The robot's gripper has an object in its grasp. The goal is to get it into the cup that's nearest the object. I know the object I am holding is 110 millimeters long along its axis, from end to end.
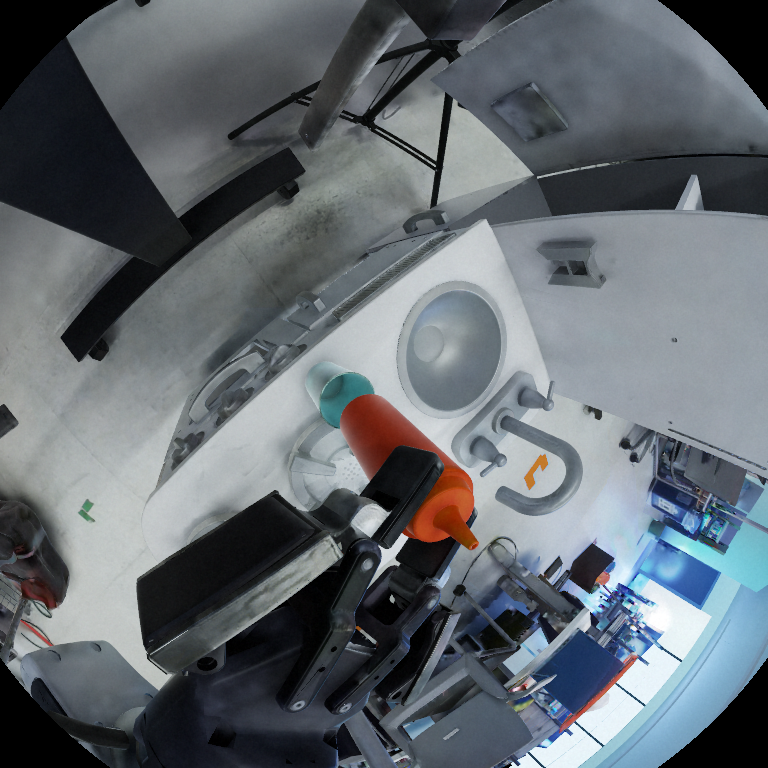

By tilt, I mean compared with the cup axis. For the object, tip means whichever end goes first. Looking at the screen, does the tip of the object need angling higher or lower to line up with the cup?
Lower
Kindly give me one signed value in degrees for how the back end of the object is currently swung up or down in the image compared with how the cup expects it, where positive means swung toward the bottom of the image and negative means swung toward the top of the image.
+3.1°
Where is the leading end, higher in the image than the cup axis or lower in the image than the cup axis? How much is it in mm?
Higher, 8.8 mm
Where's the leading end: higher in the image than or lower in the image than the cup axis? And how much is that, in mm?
Higher, 8.8 mm
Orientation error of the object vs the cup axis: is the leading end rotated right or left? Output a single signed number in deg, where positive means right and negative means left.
4.3
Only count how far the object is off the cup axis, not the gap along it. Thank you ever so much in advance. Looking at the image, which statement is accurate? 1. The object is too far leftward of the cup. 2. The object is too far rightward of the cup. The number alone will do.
1
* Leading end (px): x=366, y=420
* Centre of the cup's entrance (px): x=348, y=401
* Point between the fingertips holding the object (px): x=442, y=479
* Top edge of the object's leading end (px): x=366, y=393
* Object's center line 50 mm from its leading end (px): x=401, y=462
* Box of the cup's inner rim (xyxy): [320, 373, 374, 428]
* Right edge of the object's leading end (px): x=392, y=416
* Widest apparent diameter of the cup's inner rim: 57 px
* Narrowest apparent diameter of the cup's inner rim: 51 px
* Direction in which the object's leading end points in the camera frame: [-0.37, -0.31, 0.88]
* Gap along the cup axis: 60.6 mm
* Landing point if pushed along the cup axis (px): x=335, y=392
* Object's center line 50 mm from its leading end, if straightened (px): x=408, y=456
